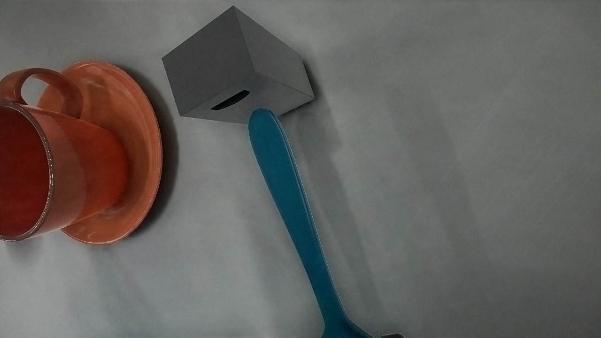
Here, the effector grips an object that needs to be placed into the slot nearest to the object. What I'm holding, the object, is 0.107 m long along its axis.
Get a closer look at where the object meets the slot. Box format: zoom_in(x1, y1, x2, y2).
zoom_in(100, 10, 330, 240)
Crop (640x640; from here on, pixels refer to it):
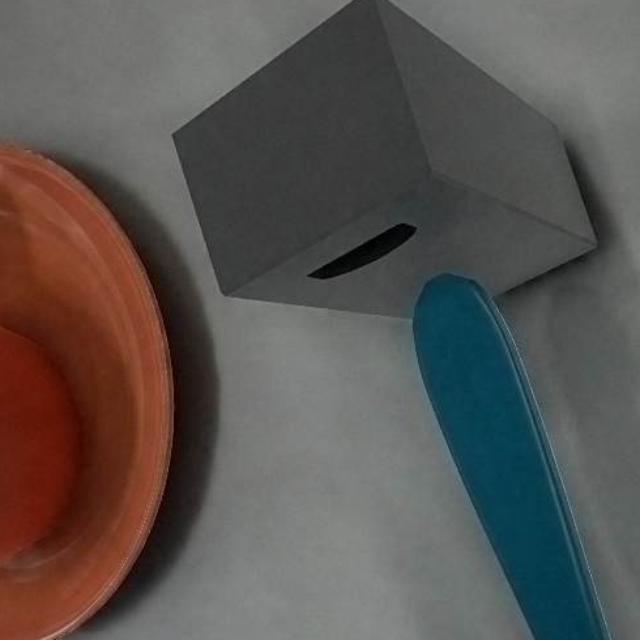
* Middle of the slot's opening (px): [366, 254]
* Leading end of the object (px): [438, 279]
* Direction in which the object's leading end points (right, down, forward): [-0.37, -0.93, 0.04]
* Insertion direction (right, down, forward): [-0.32, -0.95, 0.06]
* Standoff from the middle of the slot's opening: 4 mm
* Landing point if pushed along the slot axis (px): [427, 246]
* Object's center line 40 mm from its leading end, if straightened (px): [545, 599]

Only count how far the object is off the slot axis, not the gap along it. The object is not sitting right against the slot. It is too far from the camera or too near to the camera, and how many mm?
Too far from the camera, by 3 mm.

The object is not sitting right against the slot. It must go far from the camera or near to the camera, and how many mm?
Near to the camera, by 3 mm.

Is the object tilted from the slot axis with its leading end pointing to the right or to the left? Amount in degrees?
Left, 3.5°

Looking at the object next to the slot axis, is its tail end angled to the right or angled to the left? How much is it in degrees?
Right, 3.5°

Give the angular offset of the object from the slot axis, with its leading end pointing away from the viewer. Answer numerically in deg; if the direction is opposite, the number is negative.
-0.9
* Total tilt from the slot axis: 3.6°
